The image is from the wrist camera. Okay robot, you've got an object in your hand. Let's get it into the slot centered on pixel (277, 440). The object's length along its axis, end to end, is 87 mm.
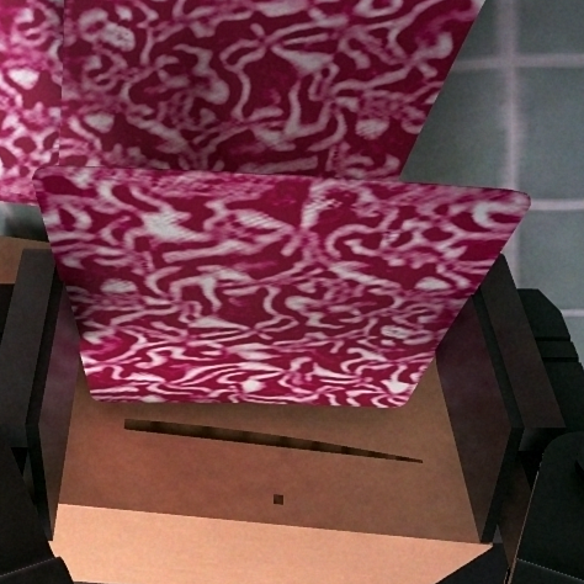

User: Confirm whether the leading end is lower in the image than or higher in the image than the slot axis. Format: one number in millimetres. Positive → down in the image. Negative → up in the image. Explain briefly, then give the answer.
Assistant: Leading end at (248, 403), slot at (277, 440)
Gap along the axis ≈ 5.9 mm
Pushed straight in, it lands at (240, 416)
Its miss has a component of 20.4 px up in the image
Scale that way ≈ 4.96 px/mm
Offset = 20.4 / 4.96 = 4.1 mm
Answer: -4.1

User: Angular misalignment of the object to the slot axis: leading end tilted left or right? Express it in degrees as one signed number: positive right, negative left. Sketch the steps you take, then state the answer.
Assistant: Leading end at (248, 403)
50 mm back along its center line: (264, 300)
If it were straight, that would be at (341, 265)
The difference has a component of 75.7 px left
At about 6.73 px/mm, that's 75.7 / 6.73 = 11.2 mm
Its tail end leans asin(11.2 / 50) = 13° that way, so its leading end points right
Answer: 13

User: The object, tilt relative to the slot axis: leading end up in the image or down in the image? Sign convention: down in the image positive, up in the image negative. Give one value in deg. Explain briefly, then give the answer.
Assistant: Leading end at (248, 403)
50 mm back along its center line: (264, 300)
If it were straight, that would be at (341, 265)
The difference has a component of 39.2 px down in the image
At about 6.04 px/mm, that's 39.2 / 6.04 = 6.5 mm
Its tail end leans asin(6.5 / 50) = 7° that way, so its leading end points up in the image
Answer: -7
